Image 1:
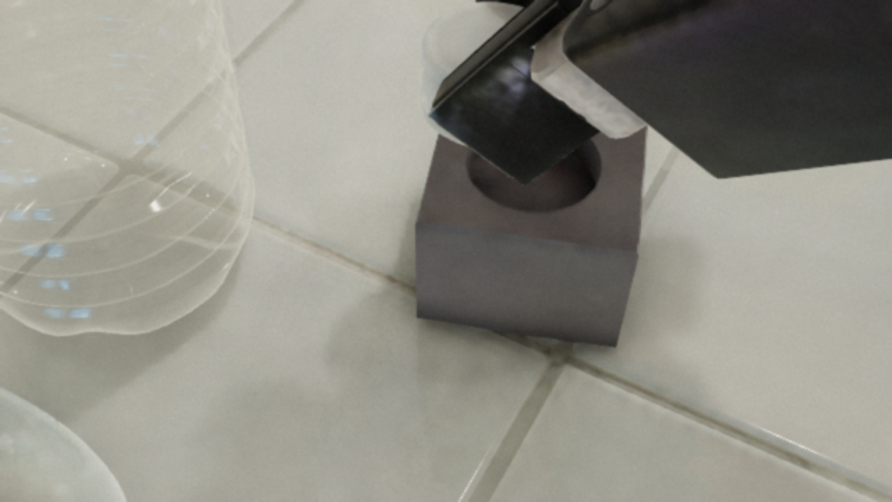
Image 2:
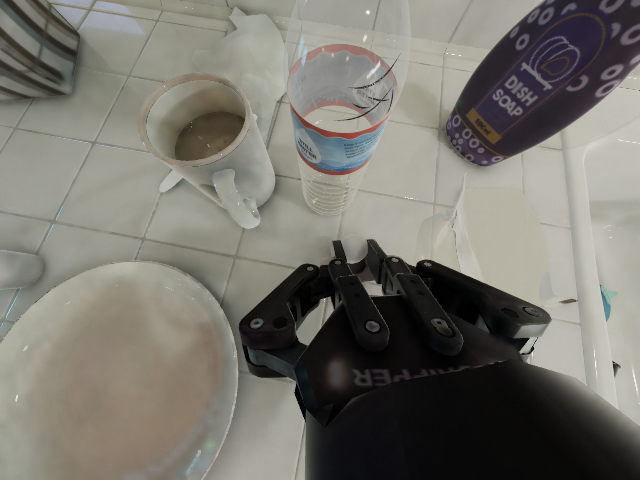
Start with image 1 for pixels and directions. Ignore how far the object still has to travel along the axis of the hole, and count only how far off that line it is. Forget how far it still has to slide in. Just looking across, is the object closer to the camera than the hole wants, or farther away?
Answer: closer
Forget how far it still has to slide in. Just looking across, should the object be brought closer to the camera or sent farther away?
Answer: farther away
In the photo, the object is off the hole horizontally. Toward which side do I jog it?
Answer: The right side
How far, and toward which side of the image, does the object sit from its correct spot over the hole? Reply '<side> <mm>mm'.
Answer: left 9.1mm
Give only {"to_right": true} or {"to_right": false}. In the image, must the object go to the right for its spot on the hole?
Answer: {"to_right": true}
